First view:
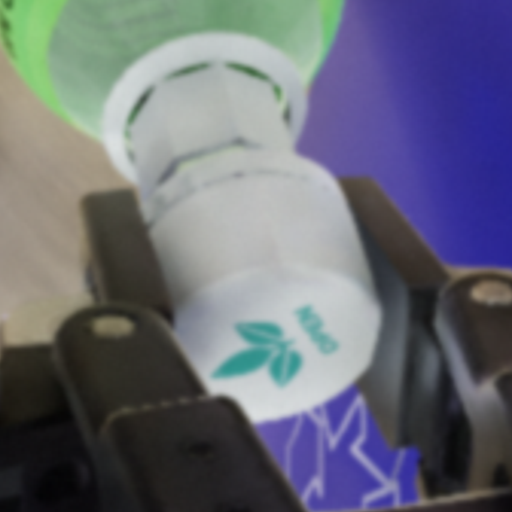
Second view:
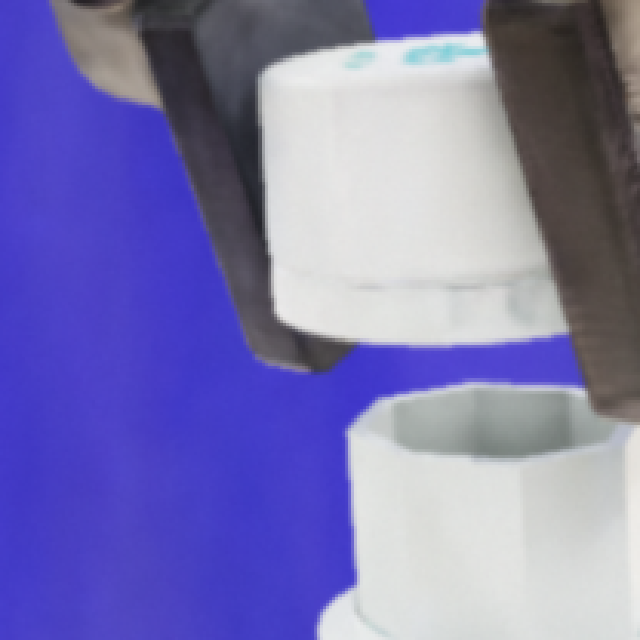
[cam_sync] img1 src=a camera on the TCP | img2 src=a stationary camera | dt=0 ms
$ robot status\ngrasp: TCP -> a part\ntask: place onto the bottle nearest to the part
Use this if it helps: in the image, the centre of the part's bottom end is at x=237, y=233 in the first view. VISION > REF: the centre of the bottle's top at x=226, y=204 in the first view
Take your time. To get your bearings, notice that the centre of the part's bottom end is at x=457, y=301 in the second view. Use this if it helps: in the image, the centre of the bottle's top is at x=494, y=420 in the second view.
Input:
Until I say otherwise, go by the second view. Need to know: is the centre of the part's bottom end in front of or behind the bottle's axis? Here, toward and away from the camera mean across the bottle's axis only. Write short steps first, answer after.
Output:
The second view: leading end at x=457, y=301, bottle at x=494, y=420
The first view: leading end at x=237, y=233, bottle at x=226, y=204
Let g be the gap along the axis, d the offset away from the second view's camera, and s the offset to the right in the second view
s ≈ -2.3 mm
In the second view it looks 9.9 mm out along the axis: 0.96 g + 0.29 d = 9.9
In the first view it looks 4.1 mm out along the axis: 0.7 g + 0.68 d + 0.22 s = 4.1
Solving: g = 12.0 mm, d = -5.6 mm
Answer: In front
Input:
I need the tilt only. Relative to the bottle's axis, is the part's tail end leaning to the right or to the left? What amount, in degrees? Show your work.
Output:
Leading end at x=457, y=301
20 mm back along its center line: x=441, y=62
If it were straight, that would be at x=443, y=62
The difference has a component of 1.7 px to the left
At about 12.95 px/mm, that's 1.7 / 12.95 = 0.1 mm
Its tail end leans asin(0.1 / 20) = 0° that way
Answer: 0 degrees
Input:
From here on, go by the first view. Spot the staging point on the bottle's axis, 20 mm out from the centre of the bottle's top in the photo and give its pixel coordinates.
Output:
x=252, y=307
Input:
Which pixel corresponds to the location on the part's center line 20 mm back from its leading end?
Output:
x=266, y=348
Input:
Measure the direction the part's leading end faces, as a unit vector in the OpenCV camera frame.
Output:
[-0.03, -0.60, 0.80]
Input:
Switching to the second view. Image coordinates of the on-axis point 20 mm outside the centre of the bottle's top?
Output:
x=481, y=193
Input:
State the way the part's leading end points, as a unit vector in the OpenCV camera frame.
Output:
[0.12, 0.98, 0.16]
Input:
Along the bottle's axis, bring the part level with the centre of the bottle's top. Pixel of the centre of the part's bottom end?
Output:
x=466, y=441
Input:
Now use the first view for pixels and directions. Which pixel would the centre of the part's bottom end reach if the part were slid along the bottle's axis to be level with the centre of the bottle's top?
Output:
x=222, y=172
